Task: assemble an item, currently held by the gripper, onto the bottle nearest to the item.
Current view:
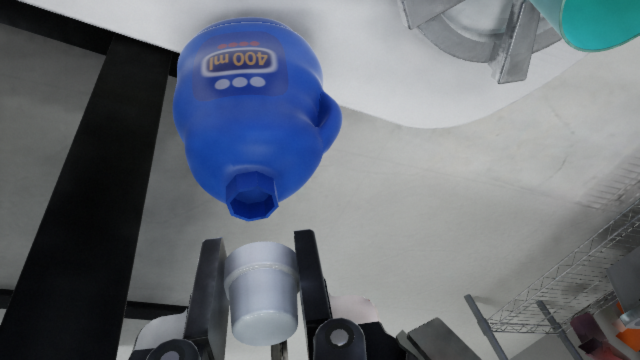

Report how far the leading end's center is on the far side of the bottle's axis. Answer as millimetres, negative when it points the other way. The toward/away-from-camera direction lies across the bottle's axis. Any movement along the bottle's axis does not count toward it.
0.1
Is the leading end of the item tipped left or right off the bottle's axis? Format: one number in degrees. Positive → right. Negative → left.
0
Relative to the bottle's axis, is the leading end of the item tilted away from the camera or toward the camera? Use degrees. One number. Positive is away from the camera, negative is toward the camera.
4
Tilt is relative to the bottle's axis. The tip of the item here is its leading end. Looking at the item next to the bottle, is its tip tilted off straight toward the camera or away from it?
Its tip is tilted off away from the camera.
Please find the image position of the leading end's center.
(261, 265)
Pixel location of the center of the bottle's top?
(252, 204)
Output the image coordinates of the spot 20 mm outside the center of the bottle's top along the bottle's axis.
(254, 248)
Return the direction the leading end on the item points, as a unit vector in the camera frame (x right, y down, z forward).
[-0.15, -0.65, 0.75]
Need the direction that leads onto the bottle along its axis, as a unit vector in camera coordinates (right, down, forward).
[-0.15, -0.70, 0.70]
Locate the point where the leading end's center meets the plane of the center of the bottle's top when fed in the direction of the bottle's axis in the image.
(258, 204)
